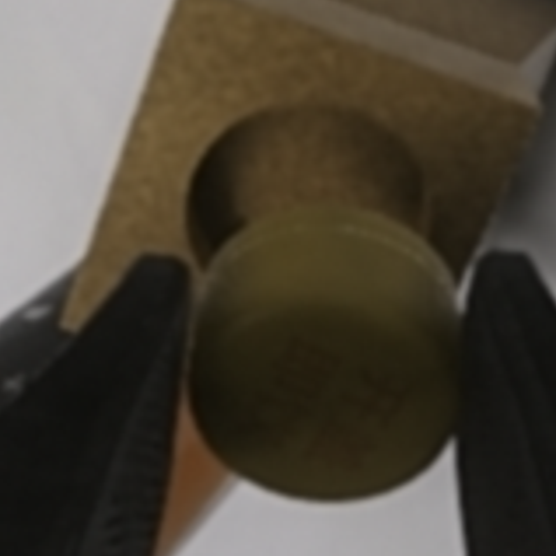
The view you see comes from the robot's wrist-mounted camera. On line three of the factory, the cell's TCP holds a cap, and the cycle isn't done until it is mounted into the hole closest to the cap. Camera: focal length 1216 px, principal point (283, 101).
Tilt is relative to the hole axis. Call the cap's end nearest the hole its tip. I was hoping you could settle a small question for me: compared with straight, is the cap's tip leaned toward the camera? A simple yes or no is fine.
Yes

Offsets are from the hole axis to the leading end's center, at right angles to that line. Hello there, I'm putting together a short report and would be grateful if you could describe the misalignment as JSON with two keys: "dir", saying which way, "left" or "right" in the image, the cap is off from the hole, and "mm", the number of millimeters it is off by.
{"dir": "right", "mm": 2.2}

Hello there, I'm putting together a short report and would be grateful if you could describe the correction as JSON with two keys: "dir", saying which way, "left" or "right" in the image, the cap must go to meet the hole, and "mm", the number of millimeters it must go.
{"dir": "left", "mm": 2.2}

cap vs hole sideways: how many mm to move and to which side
2.2 mm, left

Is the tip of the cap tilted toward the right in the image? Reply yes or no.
yes
